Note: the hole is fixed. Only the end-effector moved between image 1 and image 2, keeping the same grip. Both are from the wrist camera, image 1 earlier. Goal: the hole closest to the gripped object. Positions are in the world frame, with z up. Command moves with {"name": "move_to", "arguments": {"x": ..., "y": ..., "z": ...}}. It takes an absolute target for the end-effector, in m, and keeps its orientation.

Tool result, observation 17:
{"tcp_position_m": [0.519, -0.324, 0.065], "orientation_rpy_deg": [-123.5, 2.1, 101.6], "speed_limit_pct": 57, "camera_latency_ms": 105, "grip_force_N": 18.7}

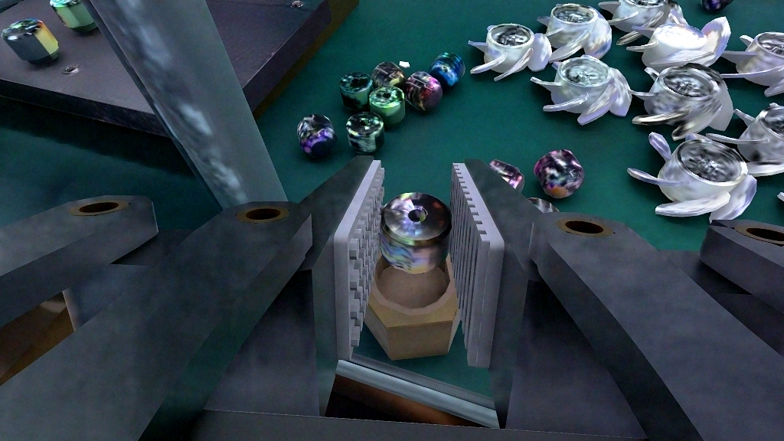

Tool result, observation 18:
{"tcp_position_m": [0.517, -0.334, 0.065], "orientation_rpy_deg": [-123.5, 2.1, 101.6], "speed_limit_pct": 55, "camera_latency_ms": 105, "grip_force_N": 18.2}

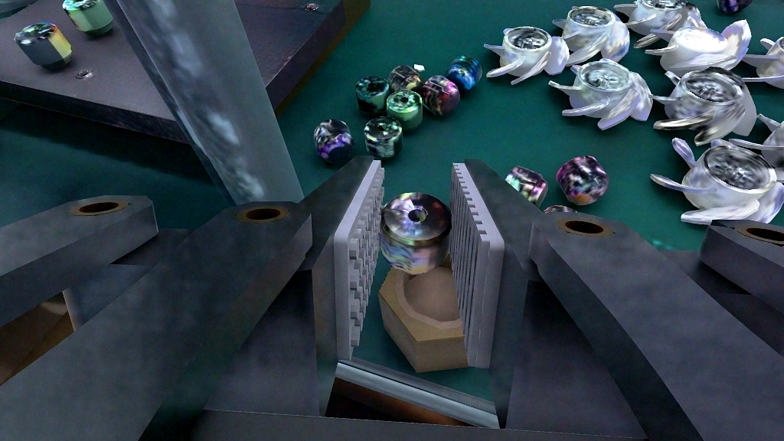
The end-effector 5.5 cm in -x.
{"name": "move_to", "arguments": {"x": 0.462, "y": -0.334, "z": 0.065}}
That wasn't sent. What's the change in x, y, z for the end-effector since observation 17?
[-0.002, -0.010, 0.000]
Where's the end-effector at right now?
[0.517, -0.334, 0.065]
